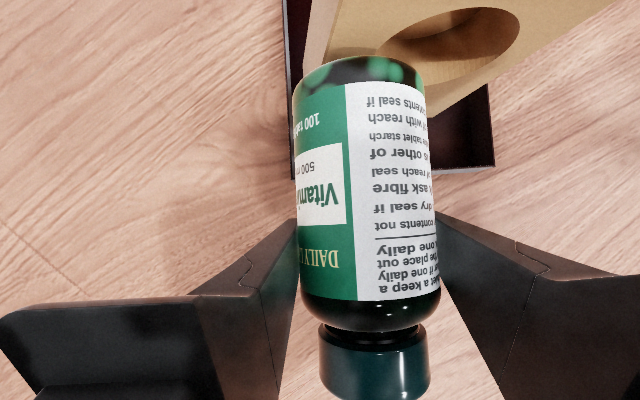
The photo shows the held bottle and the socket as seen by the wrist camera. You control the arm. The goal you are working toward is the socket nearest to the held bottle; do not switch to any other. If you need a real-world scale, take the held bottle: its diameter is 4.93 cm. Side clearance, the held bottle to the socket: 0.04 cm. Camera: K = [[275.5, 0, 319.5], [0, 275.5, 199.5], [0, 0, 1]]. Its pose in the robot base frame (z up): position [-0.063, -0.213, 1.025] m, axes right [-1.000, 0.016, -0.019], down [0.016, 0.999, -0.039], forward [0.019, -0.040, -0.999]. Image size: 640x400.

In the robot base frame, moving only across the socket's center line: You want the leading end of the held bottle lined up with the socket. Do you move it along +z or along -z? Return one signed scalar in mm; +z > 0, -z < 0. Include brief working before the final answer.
Move right ≈ 30.7 mm, along [-0.96, -0.05, 0.28]
Move farther from the camera ≈ 5.1 mm, along [-0.28, -0.02, -0.96]
z: 30.7 × 0.28 + 5.1 × -0.96 = 3.7 mm
Answer: 3.7

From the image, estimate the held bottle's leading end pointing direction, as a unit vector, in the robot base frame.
[0.04, -1.00, -0.04]

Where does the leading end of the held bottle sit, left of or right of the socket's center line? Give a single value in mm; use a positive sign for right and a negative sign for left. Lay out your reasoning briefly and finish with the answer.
Leading end at [355, 87], socket at [437, 56]
Gap along the axis ≈ 7.4 mm
Pushed straight in, it lands at [353, 68]
Its miss has a component of 85.0 px left
Scale that way ≈ 2.77 px/mm
Offset = 85.0 / 2.77 = 30.7 mm
Answer: -30.7

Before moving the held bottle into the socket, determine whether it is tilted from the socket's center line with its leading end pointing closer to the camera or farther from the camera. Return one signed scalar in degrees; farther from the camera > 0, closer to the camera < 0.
2

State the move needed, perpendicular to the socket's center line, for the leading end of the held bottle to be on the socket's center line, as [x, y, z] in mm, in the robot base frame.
[-30.9, -1.7, 3.8]

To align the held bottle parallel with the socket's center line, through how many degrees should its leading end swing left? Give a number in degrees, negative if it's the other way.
0

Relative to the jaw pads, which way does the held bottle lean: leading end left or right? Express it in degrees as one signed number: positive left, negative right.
0

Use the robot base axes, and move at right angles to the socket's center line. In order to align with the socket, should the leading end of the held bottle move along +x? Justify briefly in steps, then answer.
Move right ≈ 30.7 mm, along [-0.96, -0.05, 0.28]
Move farther from the camera ≈ 5.1 mm, along [-0.28, -0.02, -0.96]
x: 30.7 × -0.96 + 5.1 × -0.28 = -30.9 mm
Answer: no

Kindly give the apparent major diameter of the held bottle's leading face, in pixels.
121

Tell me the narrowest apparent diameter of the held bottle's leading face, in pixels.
58

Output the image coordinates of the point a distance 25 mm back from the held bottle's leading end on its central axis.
[359, 150]

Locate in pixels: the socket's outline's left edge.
[369, 71]

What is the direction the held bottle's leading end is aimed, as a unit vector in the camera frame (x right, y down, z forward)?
[-0.05, -1.00, 0.08]

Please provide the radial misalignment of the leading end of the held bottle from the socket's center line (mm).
31.1
